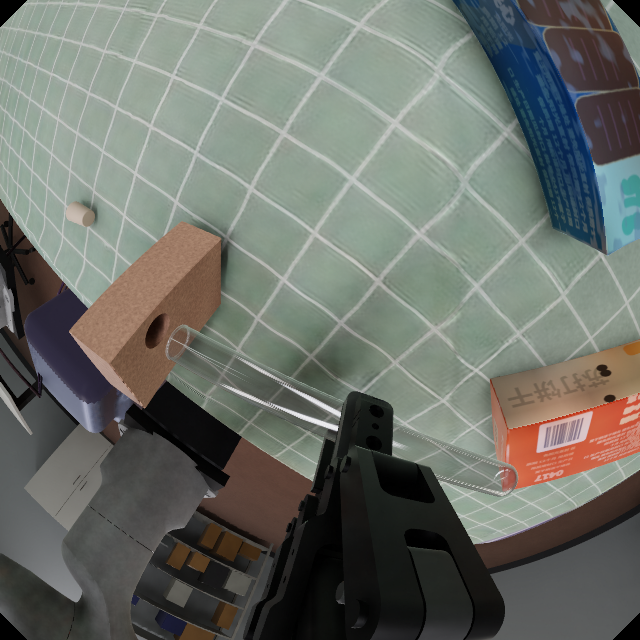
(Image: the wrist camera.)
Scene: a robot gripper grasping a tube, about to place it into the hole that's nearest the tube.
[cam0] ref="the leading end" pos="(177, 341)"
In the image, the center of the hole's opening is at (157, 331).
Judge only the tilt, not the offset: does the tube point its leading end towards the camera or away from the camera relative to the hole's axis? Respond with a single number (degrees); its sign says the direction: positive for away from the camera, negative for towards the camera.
4
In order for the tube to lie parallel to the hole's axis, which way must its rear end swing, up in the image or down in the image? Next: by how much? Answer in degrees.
down, 1 deg
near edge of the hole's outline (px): (149, 326)
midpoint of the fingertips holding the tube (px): (356, 429)
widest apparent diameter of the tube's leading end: 39 px
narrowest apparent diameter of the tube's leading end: 18 px
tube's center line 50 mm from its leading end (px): (262, 386)
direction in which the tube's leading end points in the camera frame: [-0.91, -0.40, 0.08]
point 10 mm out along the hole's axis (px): (172, 340)
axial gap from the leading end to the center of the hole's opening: 12 mm
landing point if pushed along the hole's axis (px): (159, 331)
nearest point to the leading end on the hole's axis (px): (175, 342)
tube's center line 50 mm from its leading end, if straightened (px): (262, 388)
